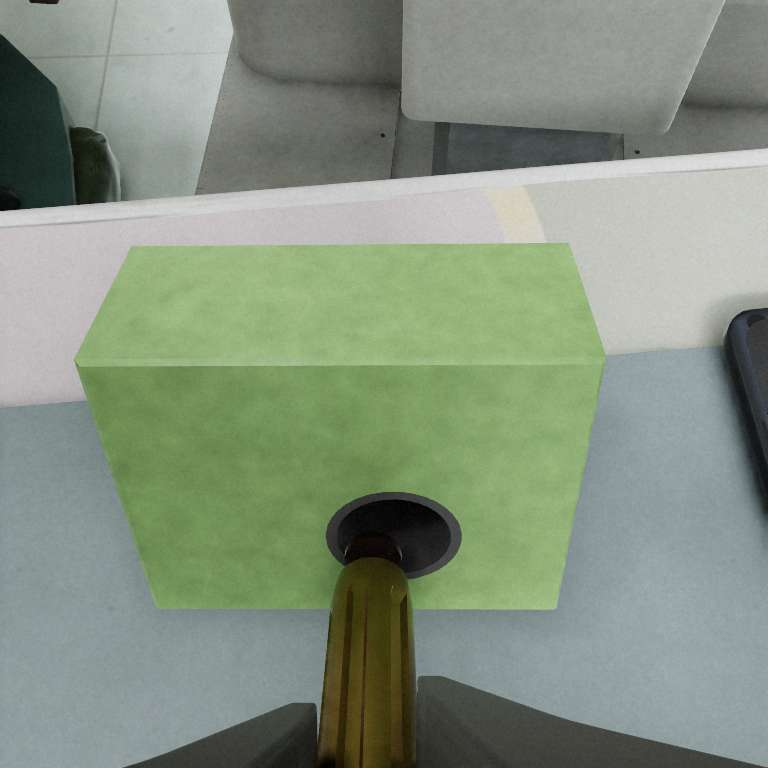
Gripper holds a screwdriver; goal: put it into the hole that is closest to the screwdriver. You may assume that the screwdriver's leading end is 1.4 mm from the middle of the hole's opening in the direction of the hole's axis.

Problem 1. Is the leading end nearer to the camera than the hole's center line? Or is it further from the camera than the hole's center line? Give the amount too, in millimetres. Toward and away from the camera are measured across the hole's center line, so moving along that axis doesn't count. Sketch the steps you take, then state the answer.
Leading end at [373, 554], hole at [393, 538]
Gap along the axis ≈ 1.4 mm
Pushed straight in, it lands at [373, 546]
Its miss has a component of 8.4 px further from the camera
Scale that way ≈ 4.59 px/mm
Offset = 8.4 / 4.59 = 1.8 mm
Final answer: further, 1.8 mm
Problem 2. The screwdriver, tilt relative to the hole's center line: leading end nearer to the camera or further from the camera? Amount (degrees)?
further, 14°
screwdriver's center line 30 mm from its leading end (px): [368, 726]
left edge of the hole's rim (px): [336, 537]
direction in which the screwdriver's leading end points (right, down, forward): [0.00, -0.43, 0.91]
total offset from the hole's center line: 3.4 mm
